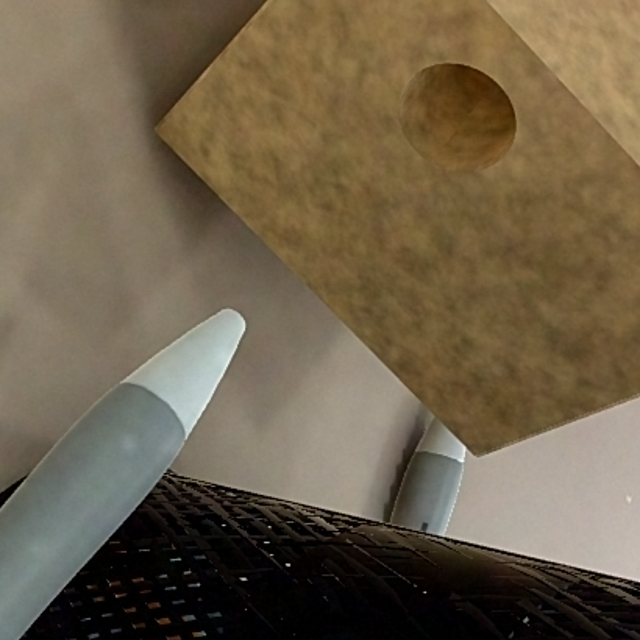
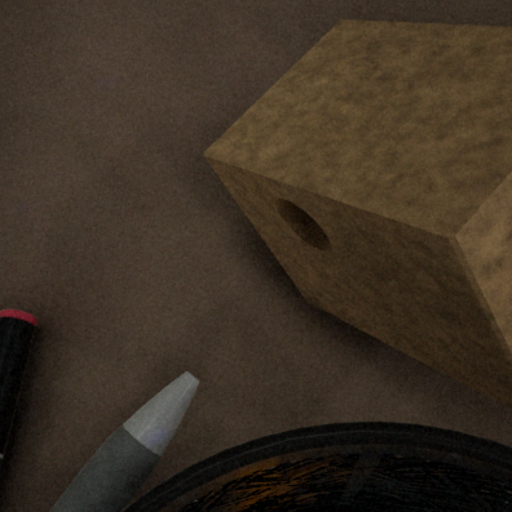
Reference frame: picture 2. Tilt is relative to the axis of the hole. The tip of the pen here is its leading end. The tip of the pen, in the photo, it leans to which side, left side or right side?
left
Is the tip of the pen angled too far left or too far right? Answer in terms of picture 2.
Too far left
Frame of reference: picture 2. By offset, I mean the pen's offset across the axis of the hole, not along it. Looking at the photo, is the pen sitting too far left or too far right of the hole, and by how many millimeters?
Too far right, 5 mm
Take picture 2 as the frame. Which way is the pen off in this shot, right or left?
It's off to the right.
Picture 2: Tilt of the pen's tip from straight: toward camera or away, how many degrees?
Toward, 4°
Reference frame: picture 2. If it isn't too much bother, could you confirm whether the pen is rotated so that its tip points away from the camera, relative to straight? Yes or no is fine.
No
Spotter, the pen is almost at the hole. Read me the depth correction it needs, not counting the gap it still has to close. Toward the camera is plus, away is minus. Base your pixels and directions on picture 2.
+8 mm
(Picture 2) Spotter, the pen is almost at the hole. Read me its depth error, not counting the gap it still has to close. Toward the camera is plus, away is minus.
-8 mm
